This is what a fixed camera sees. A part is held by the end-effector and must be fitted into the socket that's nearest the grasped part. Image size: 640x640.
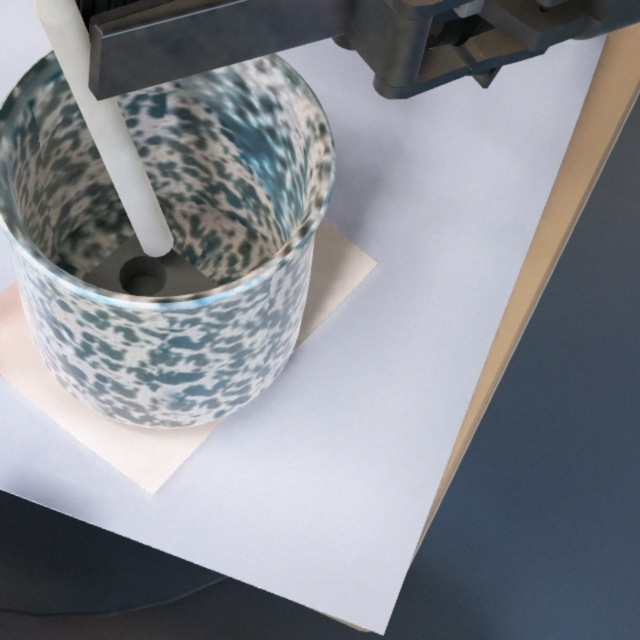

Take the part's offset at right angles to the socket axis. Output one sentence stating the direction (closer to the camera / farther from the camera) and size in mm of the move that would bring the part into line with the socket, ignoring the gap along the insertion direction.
Move it 7 mm closer to the camera.

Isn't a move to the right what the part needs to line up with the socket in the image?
No

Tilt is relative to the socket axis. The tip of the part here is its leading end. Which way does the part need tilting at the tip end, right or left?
Left

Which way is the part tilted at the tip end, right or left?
Right

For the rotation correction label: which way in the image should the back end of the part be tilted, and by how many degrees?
Right, 11°
